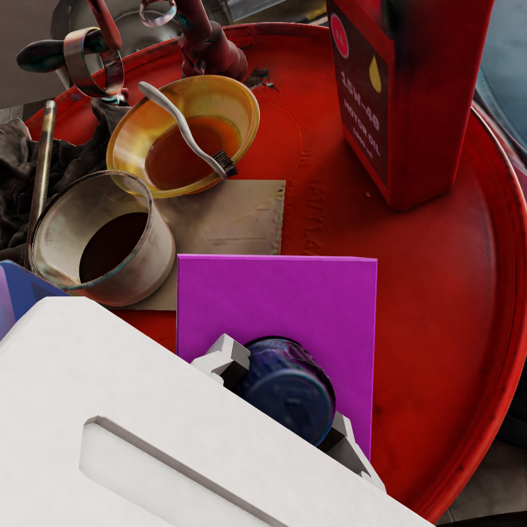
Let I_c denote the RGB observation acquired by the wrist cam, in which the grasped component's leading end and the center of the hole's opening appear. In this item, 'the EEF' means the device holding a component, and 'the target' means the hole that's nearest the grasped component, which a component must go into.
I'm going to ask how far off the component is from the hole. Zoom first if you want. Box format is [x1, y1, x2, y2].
[190, 280, 360, 450]
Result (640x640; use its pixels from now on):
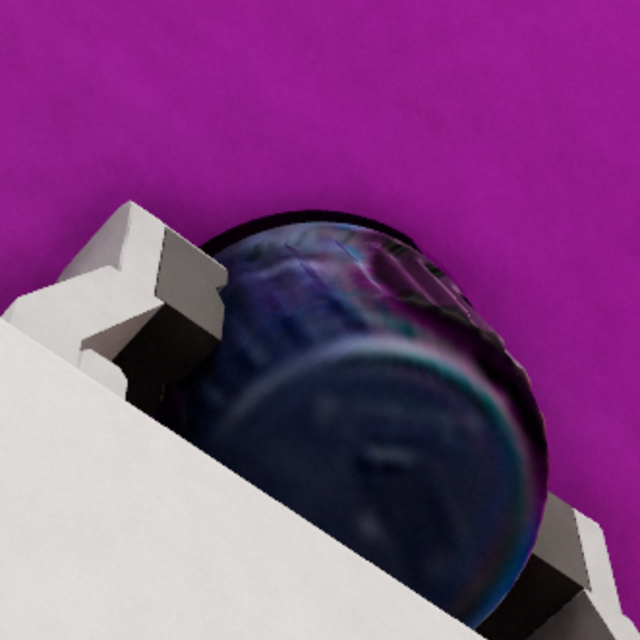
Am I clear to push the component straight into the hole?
Yes. It's lined up and straight, so guide it straight in.
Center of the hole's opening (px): (304, 405)
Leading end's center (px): (311, 408)
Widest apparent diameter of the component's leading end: 383 px
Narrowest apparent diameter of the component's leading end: 351 px
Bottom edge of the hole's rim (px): (304, 597)
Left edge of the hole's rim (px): (107, 419)
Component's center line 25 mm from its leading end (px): (362, 487)
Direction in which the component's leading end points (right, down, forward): [-0.21, -0.07, 0.97]
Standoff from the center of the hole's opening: 2.4 mm
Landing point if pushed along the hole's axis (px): (306, 402)
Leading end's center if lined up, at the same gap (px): (308, 411)
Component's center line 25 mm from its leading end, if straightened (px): (361, 484)
